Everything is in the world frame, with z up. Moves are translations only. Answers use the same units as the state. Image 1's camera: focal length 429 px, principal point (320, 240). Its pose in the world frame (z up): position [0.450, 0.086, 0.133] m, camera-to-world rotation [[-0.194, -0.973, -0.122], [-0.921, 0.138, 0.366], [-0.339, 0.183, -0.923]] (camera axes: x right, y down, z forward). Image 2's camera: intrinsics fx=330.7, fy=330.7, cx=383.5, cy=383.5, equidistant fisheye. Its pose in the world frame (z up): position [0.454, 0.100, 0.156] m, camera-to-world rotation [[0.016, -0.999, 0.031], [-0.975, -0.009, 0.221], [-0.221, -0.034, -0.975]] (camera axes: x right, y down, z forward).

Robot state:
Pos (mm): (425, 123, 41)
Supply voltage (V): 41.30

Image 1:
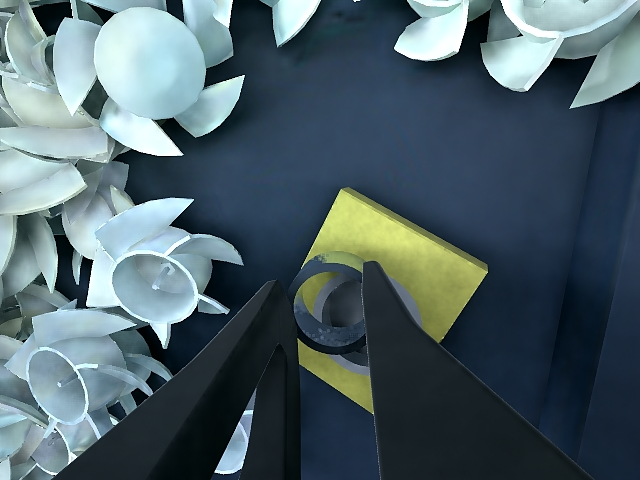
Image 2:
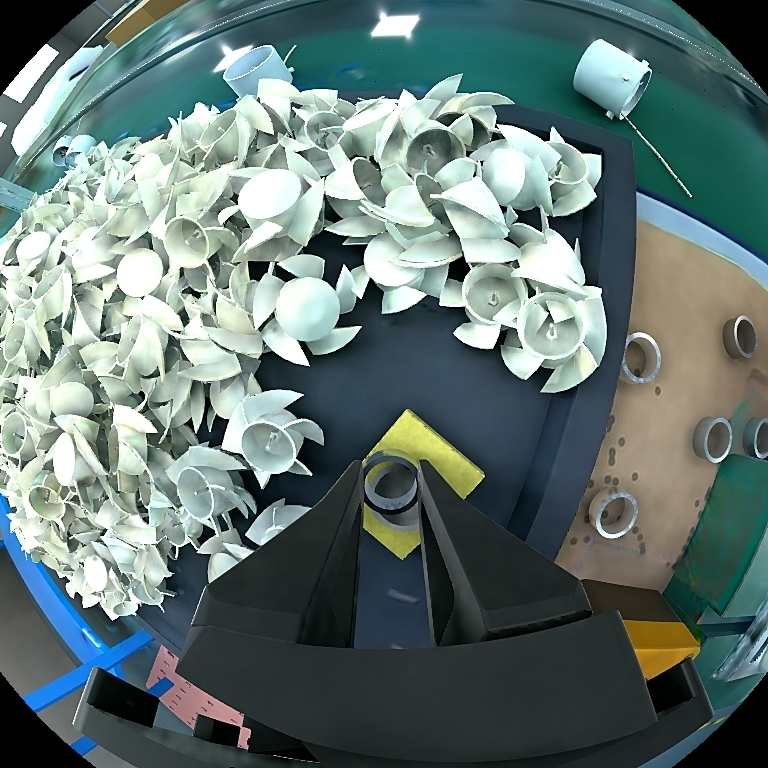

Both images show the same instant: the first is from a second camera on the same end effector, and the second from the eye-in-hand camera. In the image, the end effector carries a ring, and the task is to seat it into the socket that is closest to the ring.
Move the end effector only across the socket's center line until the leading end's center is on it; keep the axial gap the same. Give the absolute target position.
(415, 119, 41)
